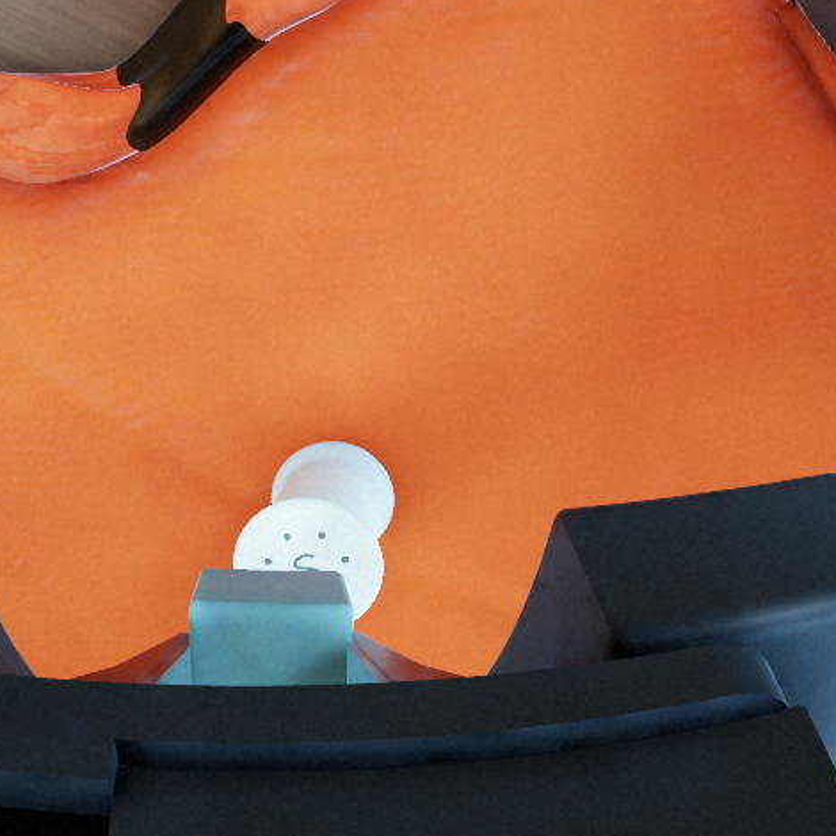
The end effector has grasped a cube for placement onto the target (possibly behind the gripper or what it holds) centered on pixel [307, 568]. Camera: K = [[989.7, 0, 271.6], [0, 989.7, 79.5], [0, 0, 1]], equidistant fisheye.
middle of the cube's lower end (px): (270, 632)
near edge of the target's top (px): (331, 503)
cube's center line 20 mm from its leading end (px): (269, 669)
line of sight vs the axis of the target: 22 degrees

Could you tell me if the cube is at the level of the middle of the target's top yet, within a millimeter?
no
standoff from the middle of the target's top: 27.5 mm
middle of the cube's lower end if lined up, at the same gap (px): (286, 624)
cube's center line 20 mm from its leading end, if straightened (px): (248, 684)

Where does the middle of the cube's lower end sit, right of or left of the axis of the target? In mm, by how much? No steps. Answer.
left, 2.1 mm

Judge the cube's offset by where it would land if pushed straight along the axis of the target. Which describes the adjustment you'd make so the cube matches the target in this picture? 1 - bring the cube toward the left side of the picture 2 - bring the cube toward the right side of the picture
2

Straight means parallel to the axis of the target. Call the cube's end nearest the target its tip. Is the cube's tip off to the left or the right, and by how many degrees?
The left, 6°

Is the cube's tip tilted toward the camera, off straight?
No.

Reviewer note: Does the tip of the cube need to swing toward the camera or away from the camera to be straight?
The tip needs to swing 10° toward the camera.

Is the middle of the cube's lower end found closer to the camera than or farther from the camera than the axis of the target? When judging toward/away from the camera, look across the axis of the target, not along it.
farther

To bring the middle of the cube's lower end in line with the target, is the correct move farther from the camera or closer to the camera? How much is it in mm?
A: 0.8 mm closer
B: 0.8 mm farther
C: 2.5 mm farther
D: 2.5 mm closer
D

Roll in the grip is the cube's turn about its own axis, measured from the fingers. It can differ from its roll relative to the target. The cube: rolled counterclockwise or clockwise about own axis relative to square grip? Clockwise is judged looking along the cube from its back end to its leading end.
clockwise
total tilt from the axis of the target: 12 degrees
